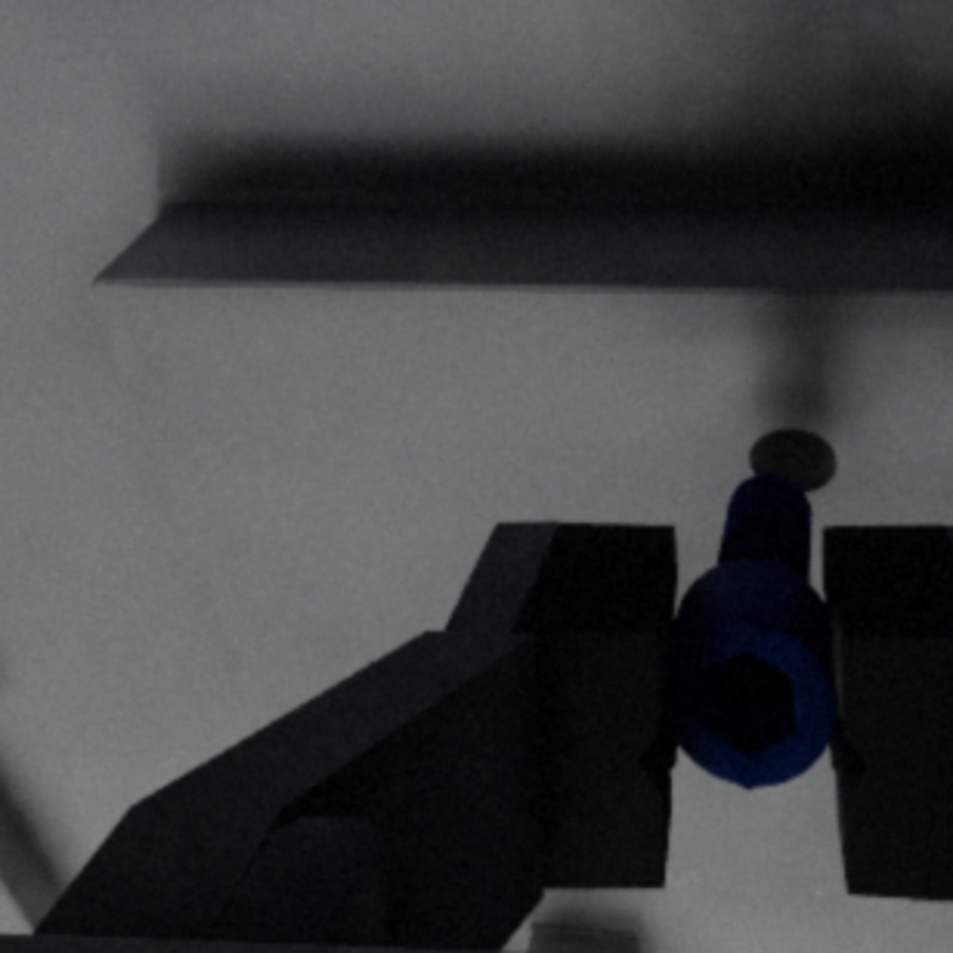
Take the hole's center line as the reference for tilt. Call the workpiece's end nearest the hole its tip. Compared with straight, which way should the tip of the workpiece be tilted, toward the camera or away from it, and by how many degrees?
Toward the camera, 23.2°

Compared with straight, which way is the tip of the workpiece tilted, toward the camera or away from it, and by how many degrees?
Away from the camera, 23.2°

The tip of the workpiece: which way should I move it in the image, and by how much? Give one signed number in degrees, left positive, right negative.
1.6°

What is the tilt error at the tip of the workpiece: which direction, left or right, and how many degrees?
Right, 1.6°

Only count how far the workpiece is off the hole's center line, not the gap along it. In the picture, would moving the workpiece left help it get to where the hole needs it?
No

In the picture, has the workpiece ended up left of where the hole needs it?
Yes

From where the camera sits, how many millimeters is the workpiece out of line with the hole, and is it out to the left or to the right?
2 mm, to the left
